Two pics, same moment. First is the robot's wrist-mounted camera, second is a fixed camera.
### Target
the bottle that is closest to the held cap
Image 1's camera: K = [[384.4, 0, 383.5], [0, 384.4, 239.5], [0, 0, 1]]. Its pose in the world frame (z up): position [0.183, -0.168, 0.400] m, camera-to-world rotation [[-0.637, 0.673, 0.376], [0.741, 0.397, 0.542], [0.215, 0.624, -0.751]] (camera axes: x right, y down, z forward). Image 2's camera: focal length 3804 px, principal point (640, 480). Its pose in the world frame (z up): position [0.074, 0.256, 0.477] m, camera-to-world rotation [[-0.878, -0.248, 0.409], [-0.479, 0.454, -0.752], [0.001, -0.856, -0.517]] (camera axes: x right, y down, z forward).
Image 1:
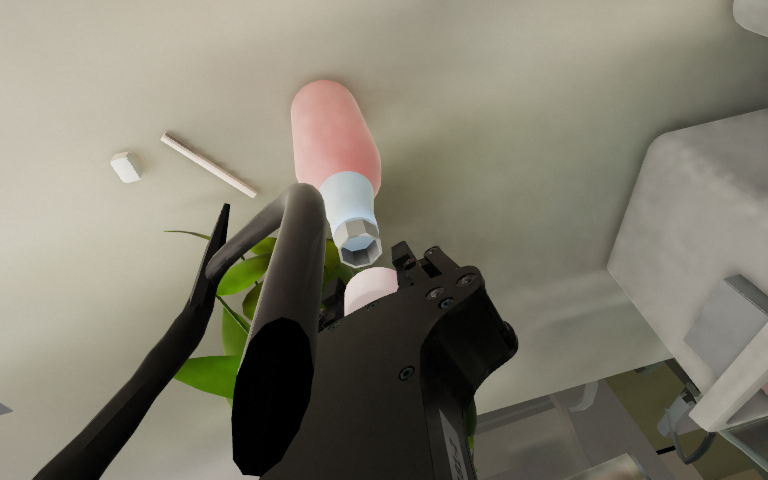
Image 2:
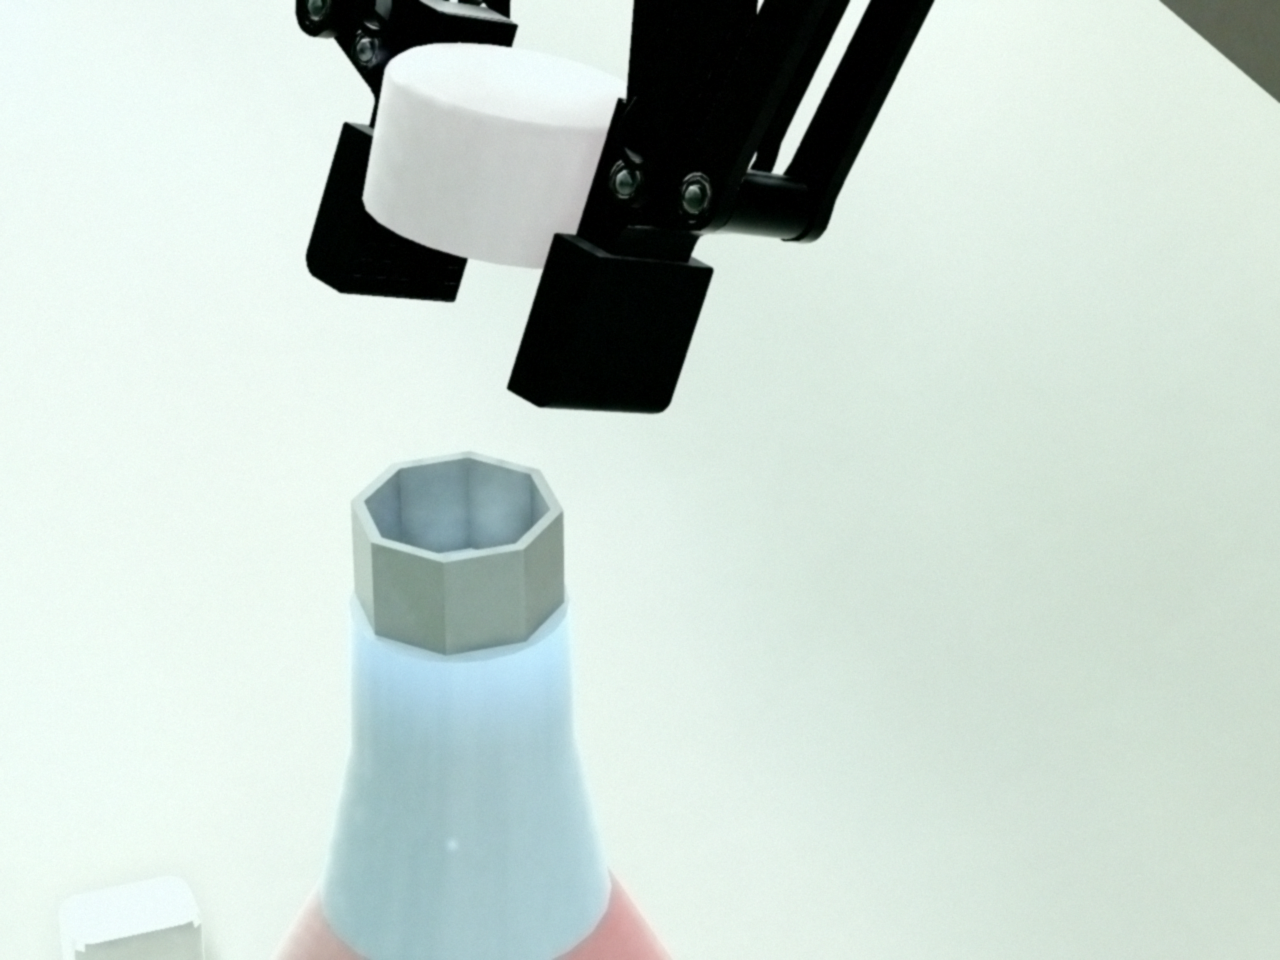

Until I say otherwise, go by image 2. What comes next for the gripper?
Tilt the held cap's tail end 11° to the left and 9° toward the viewer, pivoting on its leading end. Move the held cap 5.3 mm to the left. Then slide it straight on.
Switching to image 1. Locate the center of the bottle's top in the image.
(360, 251)
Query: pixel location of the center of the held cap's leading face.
(377, 295)
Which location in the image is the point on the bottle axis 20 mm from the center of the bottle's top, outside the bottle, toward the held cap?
(367, 277)
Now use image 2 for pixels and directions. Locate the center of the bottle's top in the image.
(457, 505)
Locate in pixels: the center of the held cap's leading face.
(496, 220)
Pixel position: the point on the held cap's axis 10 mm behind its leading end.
(512, 135)
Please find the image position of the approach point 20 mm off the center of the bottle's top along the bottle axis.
(452, 354)
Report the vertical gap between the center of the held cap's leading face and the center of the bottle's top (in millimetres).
37.3
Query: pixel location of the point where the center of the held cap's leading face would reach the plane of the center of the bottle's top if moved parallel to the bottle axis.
(502, 507)
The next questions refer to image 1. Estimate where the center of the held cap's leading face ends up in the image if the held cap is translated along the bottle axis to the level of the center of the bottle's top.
(363, 243)
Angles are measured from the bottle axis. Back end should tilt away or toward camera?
away
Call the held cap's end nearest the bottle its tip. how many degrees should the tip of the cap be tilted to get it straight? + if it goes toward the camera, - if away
+13°
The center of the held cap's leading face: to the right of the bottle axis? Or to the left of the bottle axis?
right
